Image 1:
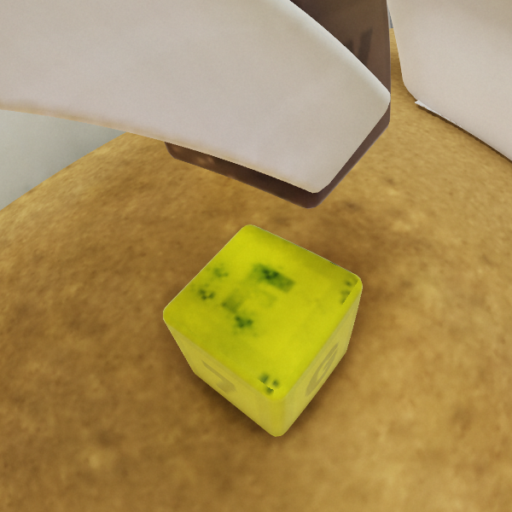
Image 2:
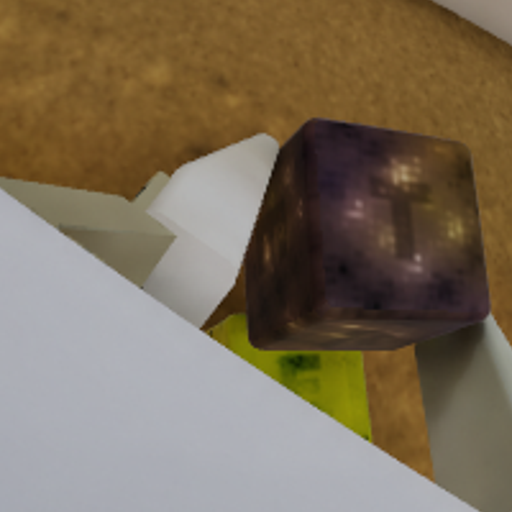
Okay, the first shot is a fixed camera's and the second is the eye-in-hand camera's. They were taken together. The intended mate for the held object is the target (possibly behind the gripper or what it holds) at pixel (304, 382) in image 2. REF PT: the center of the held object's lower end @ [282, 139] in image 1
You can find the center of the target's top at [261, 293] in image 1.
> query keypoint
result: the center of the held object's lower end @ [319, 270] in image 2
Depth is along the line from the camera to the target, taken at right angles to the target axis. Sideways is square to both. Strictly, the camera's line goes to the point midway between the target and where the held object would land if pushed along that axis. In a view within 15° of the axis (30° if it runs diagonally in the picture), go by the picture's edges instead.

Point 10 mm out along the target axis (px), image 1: [257, 264]
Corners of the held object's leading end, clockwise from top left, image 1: [168, 161], [262, 93], [391, 128], [313, 219]
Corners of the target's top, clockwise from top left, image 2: [231, 314], [358, 312], [374, 445], [245, 460]
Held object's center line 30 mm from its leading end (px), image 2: [387, 228]
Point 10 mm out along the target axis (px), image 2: [321, 377]
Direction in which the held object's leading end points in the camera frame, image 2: [-0.48, 0.22, 0.85]
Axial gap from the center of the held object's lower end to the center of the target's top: 26.0 mm
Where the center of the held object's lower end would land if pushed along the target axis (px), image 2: [275, 297]
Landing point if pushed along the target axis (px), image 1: [292, 226]
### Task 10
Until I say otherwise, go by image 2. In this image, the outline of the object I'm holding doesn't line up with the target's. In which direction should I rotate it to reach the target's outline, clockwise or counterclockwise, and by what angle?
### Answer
Counterclockwise, 2°.
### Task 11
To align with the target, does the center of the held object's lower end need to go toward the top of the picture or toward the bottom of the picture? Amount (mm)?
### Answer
Down, 22.3 mm
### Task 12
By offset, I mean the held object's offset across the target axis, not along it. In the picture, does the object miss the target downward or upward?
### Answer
It misses upward in the picture.
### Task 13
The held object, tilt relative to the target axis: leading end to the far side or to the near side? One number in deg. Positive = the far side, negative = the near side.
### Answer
0
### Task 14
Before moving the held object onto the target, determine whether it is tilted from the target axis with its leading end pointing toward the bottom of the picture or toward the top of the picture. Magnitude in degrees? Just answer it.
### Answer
0°
